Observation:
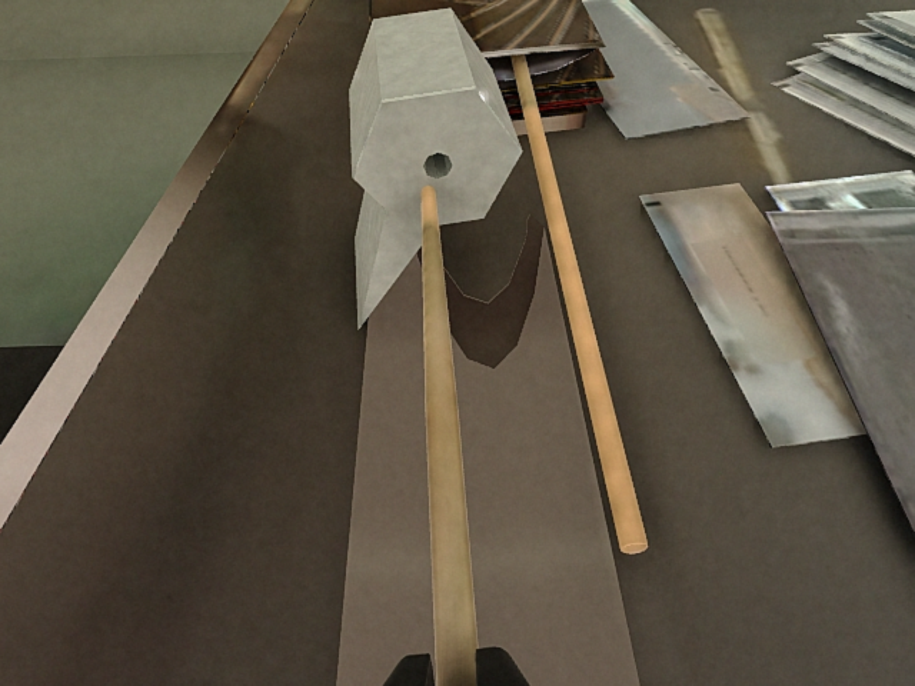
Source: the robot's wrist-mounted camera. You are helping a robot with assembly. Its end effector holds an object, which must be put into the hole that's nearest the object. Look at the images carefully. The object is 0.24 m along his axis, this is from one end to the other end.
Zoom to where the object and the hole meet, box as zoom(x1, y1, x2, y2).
zoom(360, 120, 510, 270)
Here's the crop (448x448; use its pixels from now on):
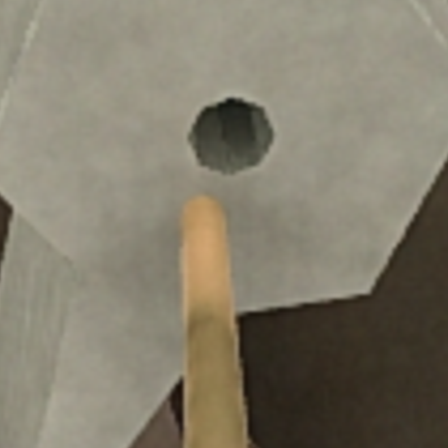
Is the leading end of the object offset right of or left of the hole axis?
left
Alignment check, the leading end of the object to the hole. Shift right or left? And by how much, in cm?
right, 0.30 cm
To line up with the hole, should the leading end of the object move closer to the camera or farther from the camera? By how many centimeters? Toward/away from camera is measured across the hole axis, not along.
closer, 0.44 cm
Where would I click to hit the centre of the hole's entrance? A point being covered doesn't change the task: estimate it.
(231, 136)
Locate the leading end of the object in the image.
(202, 206)
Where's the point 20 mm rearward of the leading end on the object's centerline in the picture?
(213, 381)
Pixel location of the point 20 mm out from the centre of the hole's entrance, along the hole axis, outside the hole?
(264, 306)
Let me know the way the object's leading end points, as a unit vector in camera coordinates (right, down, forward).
[-0.07, -0.75, 0.66]
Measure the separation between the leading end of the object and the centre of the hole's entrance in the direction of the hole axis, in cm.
0.15 cm
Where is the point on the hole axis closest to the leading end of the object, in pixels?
(233, 148)
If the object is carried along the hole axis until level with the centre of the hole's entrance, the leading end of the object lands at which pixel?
(200, 195)
